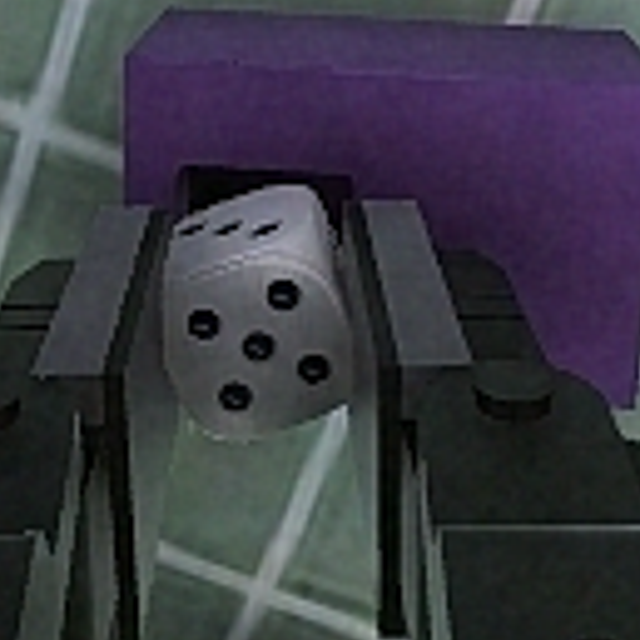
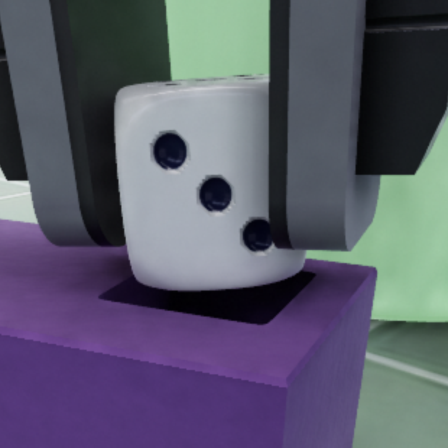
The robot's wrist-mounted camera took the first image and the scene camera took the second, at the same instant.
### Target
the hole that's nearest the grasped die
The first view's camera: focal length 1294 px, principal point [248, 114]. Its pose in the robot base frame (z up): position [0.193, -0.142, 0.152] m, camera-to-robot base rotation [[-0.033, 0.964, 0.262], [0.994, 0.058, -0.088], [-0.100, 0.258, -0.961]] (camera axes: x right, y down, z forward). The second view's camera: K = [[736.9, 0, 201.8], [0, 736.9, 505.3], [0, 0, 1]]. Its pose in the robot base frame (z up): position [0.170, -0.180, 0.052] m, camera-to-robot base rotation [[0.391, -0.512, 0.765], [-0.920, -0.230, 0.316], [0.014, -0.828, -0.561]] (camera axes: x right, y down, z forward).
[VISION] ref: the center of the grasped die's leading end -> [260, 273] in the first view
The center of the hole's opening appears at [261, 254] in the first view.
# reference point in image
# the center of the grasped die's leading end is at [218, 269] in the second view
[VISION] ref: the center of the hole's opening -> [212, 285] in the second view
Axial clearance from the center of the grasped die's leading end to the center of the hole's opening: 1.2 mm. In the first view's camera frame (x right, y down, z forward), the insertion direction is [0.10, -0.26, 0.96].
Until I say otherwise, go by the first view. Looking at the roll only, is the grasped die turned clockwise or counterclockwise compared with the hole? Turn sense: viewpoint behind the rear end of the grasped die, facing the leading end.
counterclockwise
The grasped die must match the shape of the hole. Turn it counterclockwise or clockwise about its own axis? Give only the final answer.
clockwise
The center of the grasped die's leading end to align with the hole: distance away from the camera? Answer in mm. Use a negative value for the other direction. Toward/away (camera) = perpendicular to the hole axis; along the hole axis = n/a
-2
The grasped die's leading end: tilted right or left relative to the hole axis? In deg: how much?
left, 5°
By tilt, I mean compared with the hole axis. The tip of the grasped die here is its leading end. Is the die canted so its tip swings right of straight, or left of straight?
Left
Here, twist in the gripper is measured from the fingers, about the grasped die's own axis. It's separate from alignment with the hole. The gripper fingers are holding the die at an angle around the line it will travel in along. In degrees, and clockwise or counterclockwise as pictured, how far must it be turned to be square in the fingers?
20 degrees, clockwise
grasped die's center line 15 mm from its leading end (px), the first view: [259, 336]
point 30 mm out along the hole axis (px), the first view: [228, 390]
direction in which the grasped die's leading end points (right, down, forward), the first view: [0.01, -0.26, 0.96]
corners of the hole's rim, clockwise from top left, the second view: [93, 298], [170, 253], [318, 273], [265, 326]
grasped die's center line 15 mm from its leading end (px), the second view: [209, 110]
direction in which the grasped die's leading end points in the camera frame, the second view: [0.06, 0.85, 0.53]
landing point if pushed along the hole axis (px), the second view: [217, 281]
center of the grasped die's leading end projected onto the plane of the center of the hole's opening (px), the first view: [261, 268]
